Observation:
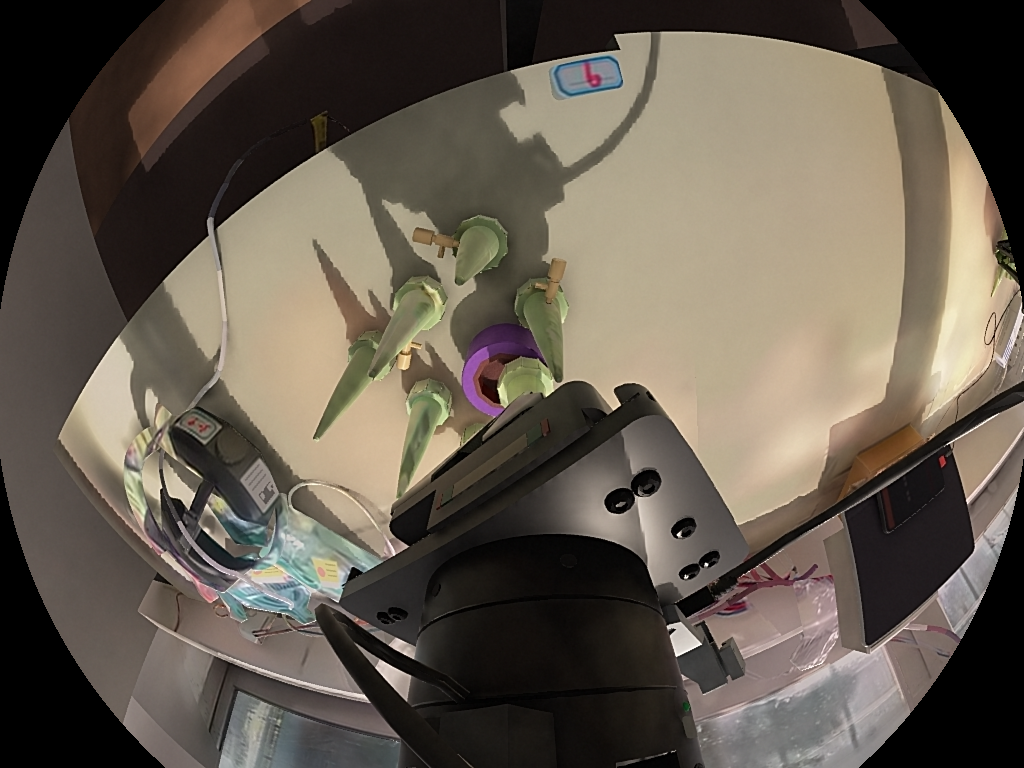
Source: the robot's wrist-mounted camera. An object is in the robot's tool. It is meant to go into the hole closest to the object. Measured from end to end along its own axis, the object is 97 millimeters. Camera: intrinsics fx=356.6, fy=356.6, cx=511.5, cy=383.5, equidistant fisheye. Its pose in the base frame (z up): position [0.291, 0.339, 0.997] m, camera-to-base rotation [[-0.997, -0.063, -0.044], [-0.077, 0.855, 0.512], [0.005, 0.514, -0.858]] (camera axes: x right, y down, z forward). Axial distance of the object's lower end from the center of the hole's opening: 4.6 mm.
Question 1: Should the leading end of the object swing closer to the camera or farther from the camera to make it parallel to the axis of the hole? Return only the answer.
closer
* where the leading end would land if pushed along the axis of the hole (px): [525, 378]
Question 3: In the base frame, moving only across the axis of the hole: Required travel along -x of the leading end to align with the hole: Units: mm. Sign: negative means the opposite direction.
-11.3
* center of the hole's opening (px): [505, 382]
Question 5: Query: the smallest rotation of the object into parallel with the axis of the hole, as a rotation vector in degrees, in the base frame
[-8, -1, 0]
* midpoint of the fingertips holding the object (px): [525, 413]
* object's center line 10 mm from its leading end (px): [525, 388]
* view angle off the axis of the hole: 31°
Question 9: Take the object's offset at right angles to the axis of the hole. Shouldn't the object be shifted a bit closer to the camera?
No
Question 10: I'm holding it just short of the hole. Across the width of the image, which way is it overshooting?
To the right.
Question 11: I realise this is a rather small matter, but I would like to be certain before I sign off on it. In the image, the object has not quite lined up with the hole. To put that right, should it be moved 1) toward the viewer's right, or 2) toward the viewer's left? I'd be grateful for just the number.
2
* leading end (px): [525, 381]
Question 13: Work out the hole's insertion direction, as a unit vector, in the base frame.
[0.00, 0.00, -1.00]
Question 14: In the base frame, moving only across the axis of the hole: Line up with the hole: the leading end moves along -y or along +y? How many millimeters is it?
+y, 4.0 mm
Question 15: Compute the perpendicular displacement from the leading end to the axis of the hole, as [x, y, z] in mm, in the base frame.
[11.3, 4.0, 0.0]
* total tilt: 8°
